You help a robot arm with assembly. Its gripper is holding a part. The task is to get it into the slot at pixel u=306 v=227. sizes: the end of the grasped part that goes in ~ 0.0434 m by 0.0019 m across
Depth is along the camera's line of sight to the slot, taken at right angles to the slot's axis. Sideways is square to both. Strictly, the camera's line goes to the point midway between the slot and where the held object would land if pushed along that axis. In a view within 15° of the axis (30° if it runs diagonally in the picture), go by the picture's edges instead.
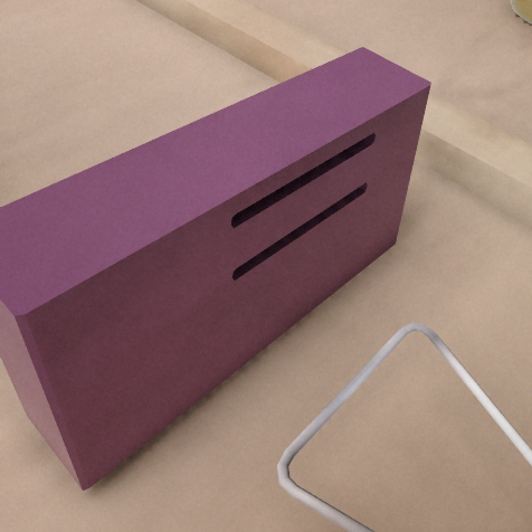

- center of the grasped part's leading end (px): (347, 383)
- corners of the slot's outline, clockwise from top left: (232, 271), (368, 181), (366, 191), (232, 282)
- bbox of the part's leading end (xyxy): [271, 318, 407, 464]
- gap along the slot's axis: 0.0345 m
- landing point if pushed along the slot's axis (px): (229, 280)

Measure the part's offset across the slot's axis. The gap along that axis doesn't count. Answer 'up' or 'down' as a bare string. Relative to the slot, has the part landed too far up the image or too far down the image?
down

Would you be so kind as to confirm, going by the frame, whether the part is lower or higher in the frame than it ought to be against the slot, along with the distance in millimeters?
Lower, 20.0 mm

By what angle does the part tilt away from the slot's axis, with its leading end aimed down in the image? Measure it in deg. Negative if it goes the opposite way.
2

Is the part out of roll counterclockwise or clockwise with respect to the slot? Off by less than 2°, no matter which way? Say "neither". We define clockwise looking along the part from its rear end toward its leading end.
neither

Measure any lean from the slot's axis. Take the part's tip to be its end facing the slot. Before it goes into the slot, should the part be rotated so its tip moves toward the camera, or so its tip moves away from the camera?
It should be rotated so its tip moves away from the camera.

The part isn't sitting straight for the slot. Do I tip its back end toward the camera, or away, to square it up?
Toward

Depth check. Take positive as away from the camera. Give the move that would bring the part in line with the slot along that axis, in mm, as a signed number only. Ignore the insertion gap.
+12.1
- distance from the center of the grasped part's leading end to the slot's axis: 0.0234 m
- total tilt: 3°
